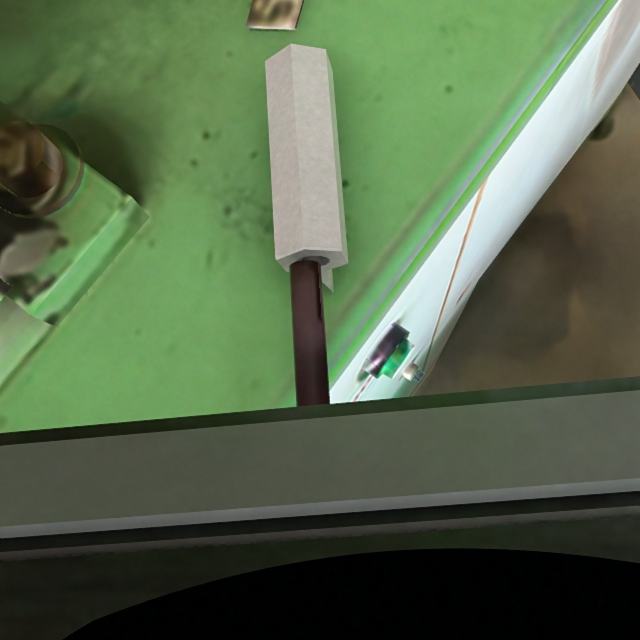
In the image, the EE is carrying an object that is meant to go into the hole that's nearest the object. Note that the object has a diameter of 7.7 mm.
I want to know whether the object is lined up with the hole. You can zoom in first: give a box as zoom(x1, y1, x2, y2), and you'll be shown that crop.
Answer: zoom(210, 210, 370, 370)
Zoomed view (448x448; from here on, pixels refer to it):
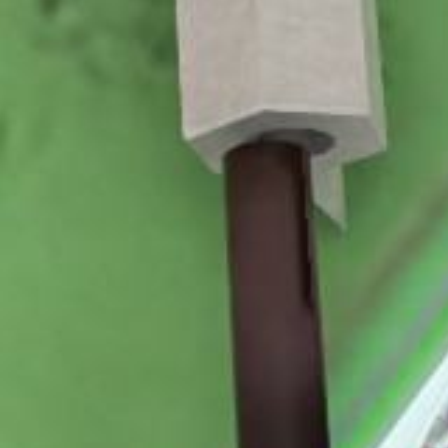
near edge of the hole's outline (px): (286, 128)
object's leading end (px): (265, 157)

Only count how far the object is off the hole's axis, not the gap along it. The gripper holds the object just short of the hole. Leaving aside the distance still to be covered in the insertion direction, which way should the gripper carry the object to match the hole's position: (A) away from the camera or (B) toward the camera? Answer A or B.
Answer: A

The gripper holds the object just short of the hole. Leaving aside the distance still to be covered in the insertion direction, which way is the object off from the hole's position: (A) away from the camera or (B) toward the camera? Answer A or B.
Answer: B
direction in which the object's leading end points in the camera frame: [-0.06, -0.95, 0.31]

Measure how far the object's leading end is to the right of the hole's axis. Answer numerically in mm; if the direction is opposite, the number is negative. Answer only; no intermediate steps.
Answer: -1.9

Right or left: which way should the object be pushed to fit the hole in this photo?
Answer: It should be pushed to the right.
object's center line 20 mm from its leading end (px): (279, 382)
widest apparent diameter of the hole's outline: 97 px
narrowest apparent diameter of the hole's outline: 33 px
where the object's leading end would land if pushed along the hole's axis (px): (264, 132)

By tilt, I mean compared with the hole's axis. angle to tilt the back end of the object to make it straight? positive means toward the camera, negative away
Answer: -4°

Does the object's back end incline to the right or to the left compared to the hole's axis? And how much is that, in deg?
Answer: 0°

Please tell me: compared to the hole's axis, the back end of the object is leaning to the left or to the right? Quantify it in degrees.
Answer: 0°
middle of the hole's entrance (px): (287, 145)
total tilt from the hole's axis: 4°
